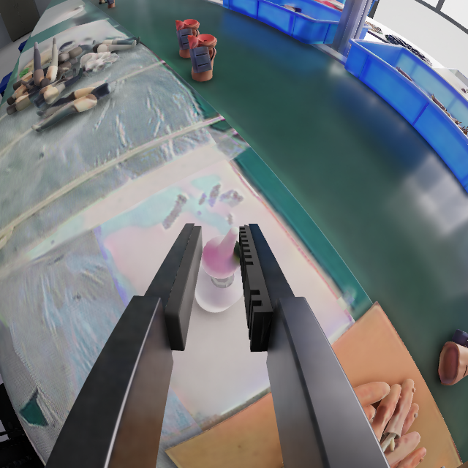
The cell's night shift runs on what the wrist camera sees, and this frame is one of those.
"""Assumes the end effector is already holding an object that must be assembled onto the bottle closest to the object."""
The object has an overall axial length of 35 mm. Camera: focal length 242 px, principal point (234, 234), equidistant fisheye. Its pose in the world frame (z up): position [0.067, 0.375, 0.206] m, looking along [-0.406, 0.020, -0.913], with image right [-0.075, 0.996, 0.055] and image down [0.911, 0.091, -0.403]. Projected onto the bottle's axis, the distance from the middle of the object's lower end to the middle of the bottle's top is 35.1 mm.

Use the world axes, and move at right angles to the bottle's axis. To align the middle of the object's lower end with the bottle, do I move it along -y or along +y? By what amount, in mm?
+y, 1 mm
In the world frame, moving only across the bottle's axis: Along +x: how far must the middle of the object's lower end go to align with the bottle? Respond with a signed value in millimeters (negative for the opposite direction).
-3
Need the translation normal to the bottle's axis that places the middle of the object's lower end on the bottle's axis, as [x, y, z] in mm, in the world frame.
[-2.5, 1.1, 0.0]
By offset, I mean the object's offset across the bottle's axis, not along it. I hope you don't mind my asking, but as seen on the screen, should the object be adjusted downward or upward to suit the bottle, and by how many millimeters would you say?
Upward, 2 mm
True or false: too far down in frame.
True
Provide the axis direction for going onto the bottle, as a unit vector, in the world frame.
[0.00, 0.00, -1.00]
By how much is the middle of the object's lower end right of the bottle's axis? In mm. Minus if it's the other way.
-1
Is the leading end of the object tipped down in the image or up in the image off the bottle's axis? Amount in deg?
Up, 2°
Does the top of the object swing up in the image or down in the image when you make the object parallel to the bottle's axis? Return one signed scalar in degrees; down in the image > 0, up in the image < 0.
-2
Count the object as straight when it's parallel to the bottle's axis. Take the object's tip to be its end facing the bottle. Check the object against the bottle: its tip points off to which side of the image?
Left
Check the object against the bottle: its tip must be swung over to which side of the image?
Right
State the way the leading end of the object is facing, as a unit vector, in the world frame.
[-0.03, -0.12, -0.99]
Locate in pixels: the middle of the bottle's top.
(222, 274)
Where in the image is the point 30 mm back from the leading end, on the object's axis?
(230, 235)
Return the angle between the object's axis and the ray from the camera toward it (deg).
16°
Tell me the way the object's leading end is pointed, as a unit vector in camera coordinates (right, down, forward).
[-0.17, 0.36, 0.92]
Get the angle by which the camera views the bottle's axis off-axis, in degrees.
14°
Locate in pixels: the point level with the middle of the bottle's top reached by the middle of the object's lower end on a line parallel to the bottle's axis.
(219, 278)
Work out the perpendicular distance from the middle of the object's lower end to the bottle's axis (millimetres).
3 mm
